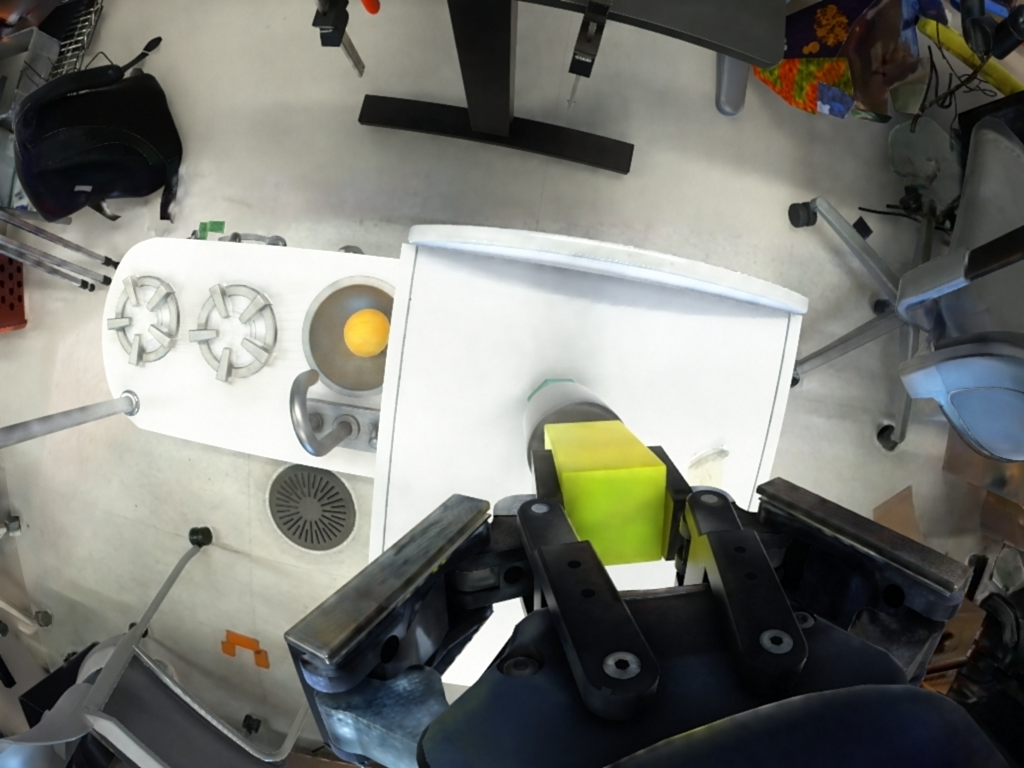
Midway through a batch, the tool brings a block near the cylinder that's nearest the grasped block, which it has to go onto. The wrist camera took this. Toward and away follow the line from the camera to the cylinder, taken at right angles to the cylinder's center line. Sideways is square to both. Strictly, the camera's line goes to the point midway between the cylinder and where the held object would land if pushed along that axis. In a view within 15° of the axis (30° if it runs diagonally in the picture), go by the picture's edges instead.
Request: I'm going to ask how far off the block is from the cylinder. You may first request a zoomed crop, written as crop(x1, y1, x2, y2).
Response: crop(480, 320, 720, 560)
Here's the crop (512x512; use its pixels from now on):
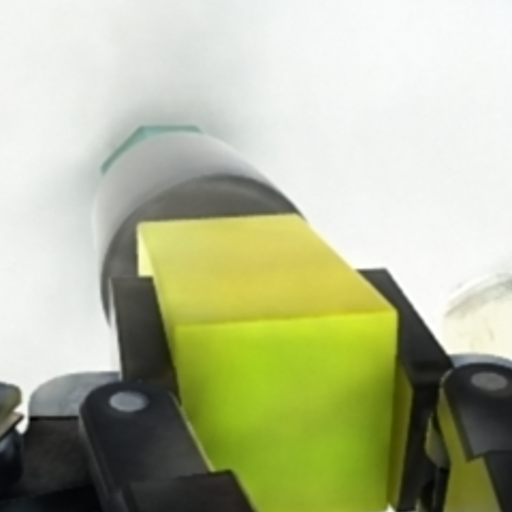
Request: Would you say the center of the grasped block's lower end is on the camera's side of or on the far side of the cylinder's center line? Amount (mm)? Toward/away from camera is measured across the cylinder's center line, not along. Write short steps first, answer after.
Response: Leading end at (220, 297), cylinder at (215, 287)
Gap along the axis ≈ 12.3 mm
Pushed straight on, it lands at (211, 279)
Its miss has a component of 9.7 px towards the camera
Scale that way ≈ 4.95 px/mm
Offset = 9.7 / 4.95 = 2.0 mm
Answer: Camera's side, 2.0 mm
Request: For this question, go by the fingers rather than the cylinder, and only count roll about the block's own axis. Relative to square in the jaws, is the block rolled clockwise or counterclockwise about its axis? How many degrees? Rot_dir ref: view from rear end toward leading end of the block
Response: Counterclockwise, 1°
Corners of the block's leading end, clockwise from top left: (136, 221), (299, 212), (299, 368), (141, 379)
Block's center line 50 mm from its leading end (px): (272, 396)
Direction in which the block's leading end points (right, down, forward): [-0.02, -0.14, 0.99]
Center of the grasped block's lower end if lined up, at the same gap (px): (224, 306)
